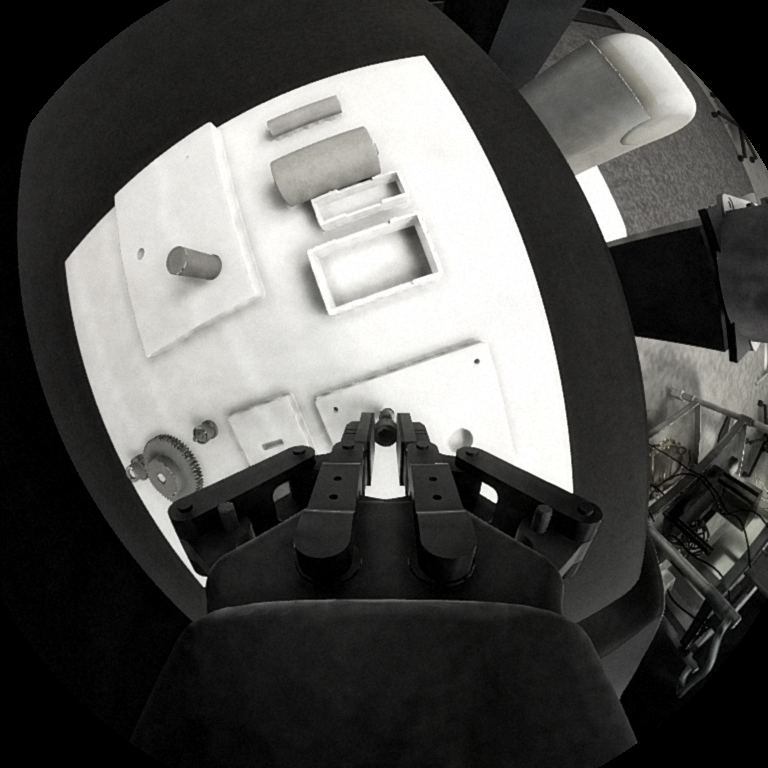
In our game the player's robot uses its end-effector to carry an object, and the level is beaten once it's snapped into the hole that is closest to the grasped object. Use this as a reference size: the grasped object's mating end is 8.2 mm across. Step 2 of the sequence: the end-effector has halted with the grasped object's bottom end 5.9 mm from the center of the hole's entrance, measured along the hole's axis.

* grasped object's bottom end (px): x=386, y=415
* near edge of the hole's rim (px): x=387, y=407
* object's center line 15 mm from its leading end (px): x=386, y=425
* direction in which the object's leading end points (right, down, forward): [0.03, -0.27, 0.96]
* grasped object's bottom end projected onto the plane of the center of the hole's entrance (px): x=386, y=412
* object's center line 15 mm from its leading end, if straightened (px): x=386, y=424
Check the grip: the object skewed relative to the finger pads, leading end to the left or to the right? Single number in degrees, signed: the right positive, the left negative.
+1
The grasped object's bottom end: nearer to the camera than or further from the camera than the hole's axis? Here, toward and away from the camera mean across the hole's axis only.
nearer
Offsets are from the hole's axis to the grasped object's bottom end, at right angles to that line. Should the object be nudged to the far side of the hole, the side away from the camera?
Yes
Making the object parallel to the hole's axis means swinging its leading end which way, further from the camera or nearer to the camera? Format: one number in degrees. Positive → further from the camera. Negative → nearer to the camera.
+3
